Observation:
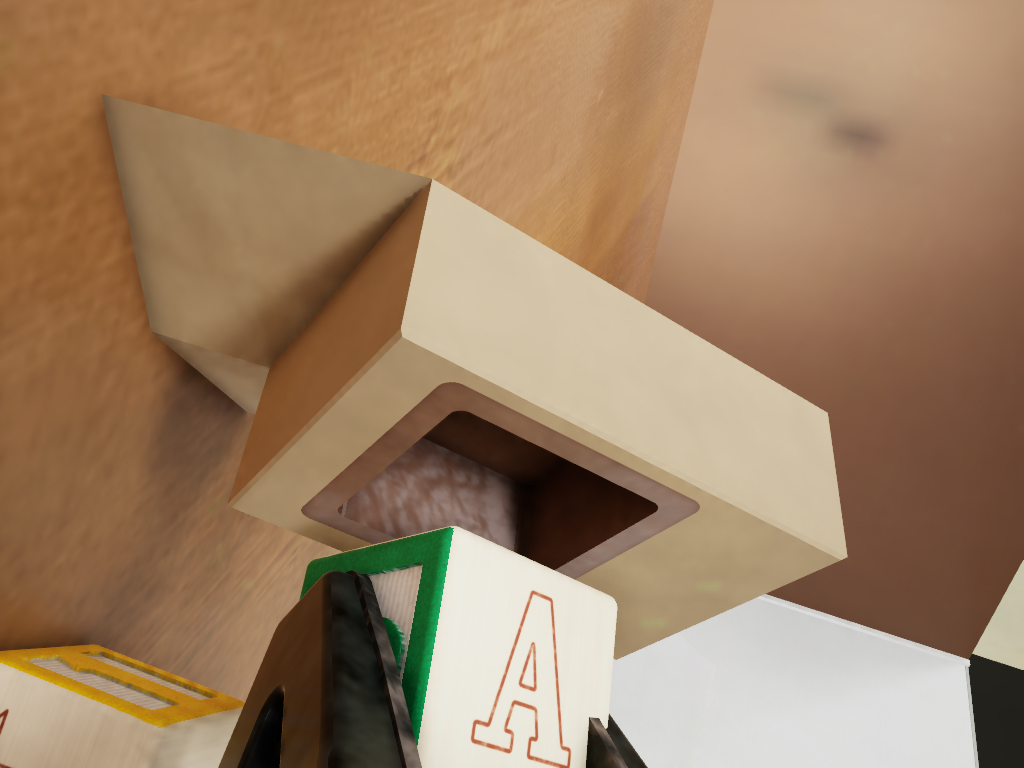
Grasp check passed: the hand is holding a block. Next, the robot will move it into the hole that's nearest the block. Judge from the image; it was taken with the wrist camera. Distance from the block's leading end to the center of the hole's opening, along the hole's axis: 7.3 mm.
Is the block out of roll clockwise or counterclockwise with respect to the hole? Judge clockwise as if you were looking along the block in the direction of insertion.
clockwise
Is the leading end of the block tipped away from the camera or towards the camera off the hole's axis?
towards
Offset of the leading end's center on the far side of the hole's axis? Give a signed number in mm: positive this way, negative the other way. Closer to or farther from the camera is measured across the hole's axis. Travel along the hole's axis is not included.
6
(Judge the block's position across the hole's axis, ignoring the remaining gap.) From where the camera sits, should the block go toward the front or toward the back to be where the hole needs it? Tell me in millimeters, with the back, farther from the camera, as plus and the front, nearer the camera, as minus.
-6 mm
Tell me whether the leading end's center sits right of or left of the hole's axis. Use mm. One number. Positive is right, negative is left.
-3
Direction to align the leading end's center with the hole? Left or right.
right
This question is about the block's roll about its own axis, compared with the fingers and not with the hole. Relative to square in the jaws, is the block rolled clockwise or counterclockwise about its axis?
clockwise
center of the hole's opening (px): [493, 509]
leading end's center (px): [462, 576]
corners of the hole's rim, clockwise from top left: [333, 512], [458, 406], [664, 507], [520, 589]
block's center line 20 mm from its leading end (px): [437, 733]
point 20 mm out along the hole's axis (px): [477, 652]
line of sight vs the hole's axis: 58.7°
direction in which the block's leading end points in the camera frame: [0.13, -0.87, 0.47]
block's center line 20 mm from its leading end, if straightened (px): [442, 726]
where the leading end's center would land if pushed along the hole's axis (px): [468, 528]
